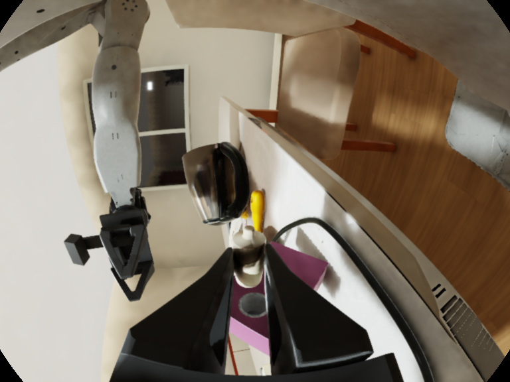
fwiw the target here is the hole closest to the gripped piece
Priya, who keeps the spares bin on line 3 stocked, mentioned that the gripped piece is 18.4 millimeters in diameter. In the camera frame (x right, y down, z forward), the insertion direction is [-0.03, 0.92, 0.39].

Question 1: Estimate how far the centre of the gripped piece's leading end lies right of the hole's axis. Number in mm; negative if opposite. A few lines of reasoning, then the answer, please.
Leading end at (248, 279), hole at (254, 304)
Gap along the axis ≈ 30.4 mm
Pushed straight in, it lands at (248, 306)
Its miss has a component of 6.3 px left
Scale that way ≈ 1.39 px/mm
Offset = 6.3 / 1.39 = 4.5 mm
Final answer: -4.5

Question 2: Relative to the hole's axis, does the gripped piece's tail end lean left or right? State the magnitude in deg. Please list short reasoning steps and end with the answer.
Leading end at (248, 279)
30 mm back along its center line: (248, 241)
If it were straight, that would be at (249, 241)
The difference has a component of 0.1 px left
At about 1.87 px/mm, that's 0.1 / 1.87 = 0.1 mm
Its tail end leans asin(0.1 / 30) = 0° that way
Final answer: 0°

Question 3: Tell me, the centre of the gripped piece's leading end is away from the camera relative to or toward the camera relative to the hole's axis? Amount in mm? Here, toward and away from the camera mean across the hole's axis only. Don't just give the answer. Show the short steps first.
Leading end at (248, 279), hole at (254, 304)
Gap along the axis ≈ 30.4 mm
Pushed straight in, it lands at (248, 306)
Its miss has a component of 2.2 px toward the camera
Scale that way ≈ 1.08 px/mm
Offset = 2.2 / 1.08 = 2.0 mm
Final answer: toward, 2.0 mm

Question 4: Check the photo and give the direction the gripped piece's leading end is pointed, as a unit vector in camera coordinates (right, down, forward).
[-0.03, 0.92, 0.39]
